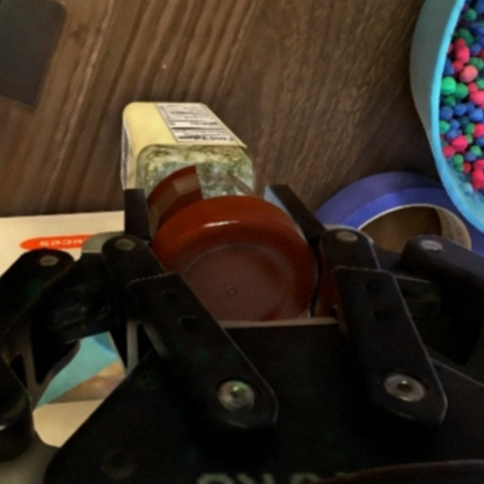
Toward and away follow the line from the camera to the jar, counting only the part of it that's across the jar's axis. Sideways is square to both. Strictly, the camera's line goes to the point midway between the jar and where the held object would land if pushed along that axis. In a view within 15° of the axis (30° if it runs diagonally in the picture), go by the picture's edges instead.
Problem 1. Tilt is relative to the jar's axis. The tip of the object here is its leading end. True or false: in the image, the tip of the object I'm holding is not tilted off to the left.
True
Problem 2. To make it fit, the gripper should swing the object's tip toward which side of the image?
Left
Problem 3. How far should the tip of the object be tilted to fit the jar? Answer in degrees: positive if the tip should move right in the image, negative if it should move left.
-5°
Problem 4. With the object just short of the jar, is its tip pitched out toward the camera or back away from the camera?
Out toward the camera
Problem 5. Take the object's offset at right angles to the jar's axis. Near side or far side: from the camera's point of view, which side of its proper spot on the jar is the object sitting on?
Near side
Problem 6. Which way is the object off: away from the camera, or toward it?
toward
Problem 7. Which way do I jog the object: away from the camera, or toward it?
away
